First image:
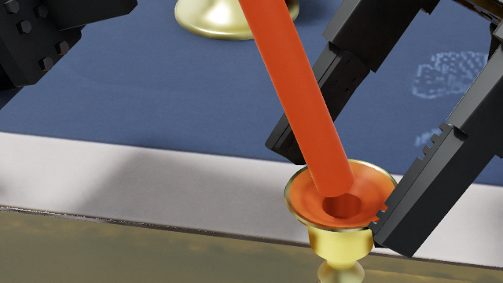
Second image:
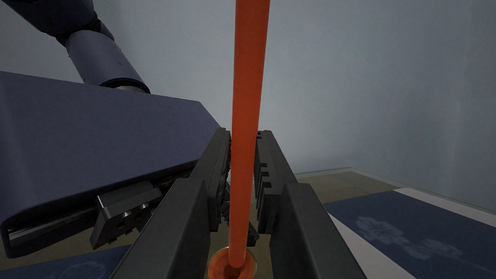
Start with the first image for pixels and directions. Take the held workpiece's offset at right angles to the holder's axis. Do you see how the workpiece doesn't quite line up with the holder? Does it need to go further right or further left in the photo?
It needs to go further right.
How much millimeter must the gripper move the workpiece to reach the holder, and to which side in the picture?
1.7 mm to the right
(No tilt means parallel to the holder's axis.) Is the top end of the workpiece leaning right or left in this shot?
Left.
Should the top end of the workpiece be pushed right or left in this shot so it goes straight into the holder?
Right.
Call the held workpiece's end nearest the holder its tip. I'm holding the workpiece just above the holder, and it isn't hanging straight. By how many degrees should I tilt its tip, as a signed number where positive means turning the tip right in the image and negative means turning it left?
-19°
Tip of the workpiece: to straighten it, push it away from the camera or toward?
Away
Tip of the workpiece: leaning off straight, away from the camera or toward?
Toward
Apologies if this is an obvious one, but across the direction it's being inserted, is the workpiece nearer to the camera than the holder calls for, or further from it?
nearer
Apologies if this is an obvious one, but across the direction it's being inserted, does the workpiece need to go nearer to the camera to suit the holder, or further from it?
further
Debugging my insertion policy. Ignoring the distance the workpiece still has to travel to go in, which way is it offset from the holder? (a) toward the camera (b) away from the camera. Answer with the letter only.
a
